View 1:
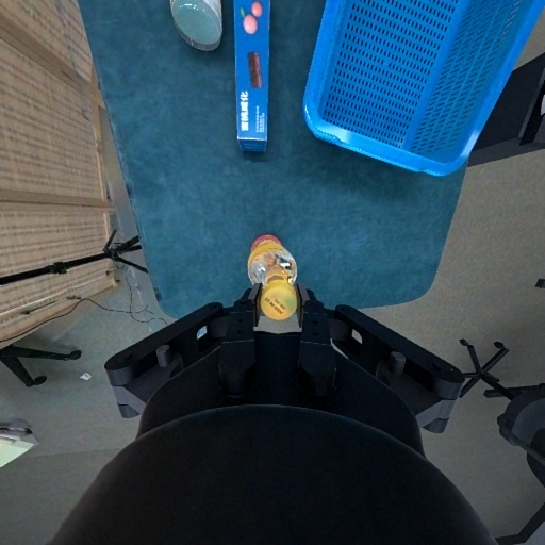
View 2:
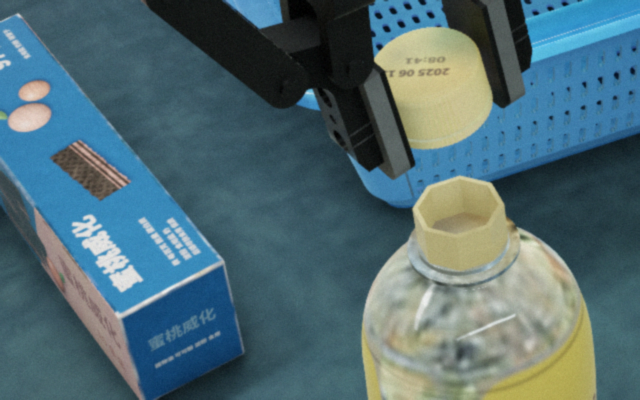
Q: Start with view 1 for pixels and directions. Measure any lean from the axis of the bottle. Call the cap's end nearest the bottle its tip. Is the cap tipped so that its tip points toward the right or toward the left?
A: Its tip points toward the right.
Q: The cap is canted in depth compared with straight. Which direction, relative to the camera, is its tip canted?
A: Away from the camera
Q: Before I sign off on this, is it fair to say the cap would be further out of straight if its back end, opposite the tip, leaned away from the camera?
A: No
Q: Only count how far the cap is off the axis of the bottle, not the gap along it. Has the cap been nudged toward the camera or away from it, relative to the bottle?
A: Toward it
